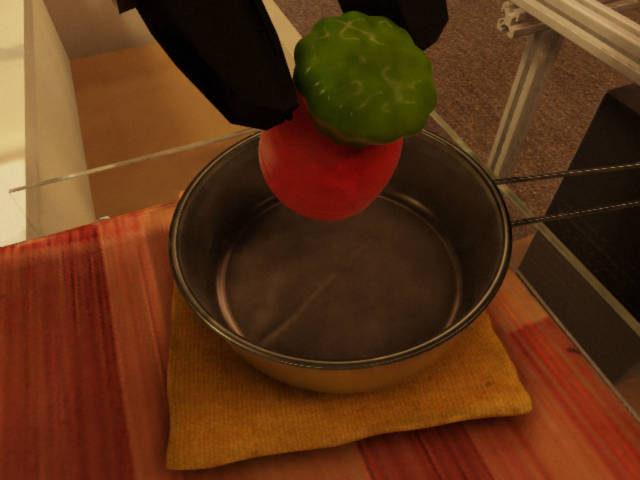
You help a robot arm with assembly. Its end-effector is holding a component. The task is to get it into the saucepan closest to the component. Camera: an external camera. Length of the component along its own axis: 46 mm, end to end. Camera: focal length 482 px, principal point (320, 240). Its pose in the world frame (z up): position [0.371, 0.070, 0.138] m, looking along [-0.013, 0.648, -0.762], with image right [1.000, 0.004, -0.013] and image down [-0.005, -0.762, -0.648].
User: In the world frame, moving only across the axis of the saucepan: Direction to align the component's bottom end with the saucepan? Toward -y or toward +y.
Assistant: -y
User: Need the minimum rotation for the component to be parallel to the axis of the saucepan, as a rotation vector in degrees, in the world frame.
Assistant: [-21, -14, 0]
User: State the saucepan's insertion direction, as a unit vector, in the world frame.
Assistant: [0.00, 0.00, -1.00]
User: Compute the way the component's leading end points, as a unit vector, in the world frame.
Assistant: [-0.24, 0.36, -0.90]
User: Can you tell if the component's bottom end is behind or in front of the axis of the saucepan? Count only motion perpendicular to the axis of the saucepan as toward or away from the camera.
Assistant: Behind
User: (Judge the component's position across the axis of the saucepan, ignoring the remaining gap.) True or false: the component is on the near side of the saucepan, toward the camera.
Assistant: False
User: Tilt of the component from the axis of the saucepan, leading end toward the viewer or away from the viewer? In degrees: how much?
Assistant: 22° away
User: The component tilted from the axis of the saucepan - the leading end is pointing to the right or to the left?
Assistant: Left
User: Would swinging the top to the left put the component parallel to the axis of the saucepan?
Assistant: Yes
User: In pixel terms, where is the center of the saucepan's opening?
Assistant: (338, 212)
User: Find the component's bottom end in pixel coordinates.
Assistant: (321, 160)
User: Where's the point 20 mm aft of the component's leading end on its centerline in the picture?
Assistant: (339, 122)
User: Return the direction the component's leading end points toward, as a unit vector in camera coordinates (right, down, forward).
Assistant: [-0.23, 0.31, 0.92]
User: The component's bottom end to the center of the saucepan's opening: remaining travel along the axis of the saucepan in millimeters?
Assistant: 11.0 mm
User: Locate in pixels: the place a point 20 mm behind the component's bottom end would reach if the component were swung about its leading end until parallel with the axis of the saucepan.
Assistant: (320, 98)
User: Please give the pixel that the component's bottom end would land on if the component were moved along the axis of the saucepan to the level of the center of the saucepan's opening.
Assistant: (321, 188)
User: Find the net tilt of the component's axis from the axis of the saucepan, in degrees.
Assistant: 26
